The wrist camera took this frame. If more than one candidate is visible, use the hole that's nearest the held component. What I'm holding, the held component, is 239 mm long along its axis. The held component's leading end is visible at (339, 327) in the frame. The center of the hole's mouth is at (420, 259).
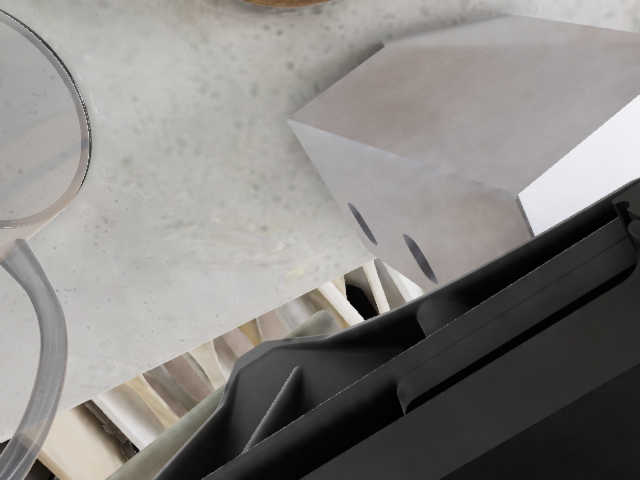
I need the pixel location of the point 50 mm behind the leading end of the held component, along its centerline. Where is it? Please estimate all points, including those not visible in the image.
(206, 429)

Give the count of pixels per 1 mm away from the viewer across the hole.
0.8

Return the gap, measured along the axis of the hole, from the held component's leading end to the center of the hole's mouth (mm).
35 mm

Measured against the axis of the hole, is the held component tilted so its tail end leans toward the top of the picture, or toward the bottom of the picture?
Up

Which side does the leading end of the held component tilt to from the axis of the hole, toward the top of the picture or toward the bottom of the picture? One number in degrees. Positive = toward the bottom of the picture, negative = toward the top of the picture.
+2

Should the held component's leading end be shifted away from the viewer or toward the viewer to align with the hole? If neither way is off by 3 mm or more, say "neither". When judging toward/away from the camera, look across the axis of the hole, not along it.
Away
